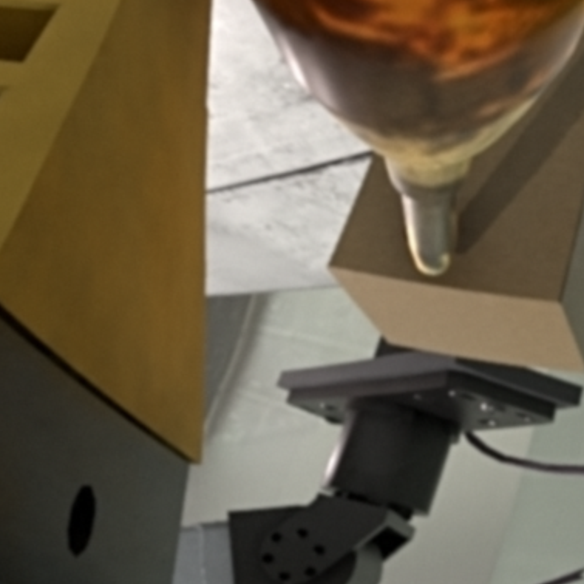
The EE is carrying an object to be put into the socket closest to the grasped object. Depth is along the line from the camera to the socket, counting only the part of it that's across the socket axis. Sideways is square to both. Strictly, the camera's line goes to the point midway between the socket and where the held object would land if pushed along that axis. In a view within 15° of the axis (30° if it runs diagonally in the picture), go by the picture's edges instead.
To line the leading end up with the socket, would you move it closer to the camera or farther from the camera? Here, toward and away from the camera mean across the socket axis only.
Farther
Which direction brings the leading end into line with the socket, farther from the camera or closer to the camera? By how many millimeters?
Farther, 7.0 mm
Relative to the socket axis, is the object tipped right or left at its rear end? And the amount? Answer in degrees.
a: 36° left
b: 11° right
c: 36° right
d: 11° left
b
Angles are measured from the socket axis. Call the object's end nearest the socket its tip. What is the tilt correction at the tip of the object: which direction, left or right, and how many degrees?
Right, 11°
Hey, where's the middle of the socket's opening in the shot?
[430, 228]
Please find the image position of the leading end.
[434, 261]
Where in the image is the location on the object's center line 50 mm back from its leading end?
[419, 81]
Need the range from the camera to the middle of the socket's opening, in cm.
16.1 cm
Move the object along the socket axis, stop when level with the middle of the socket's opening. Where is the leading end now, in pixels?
[436, 264]
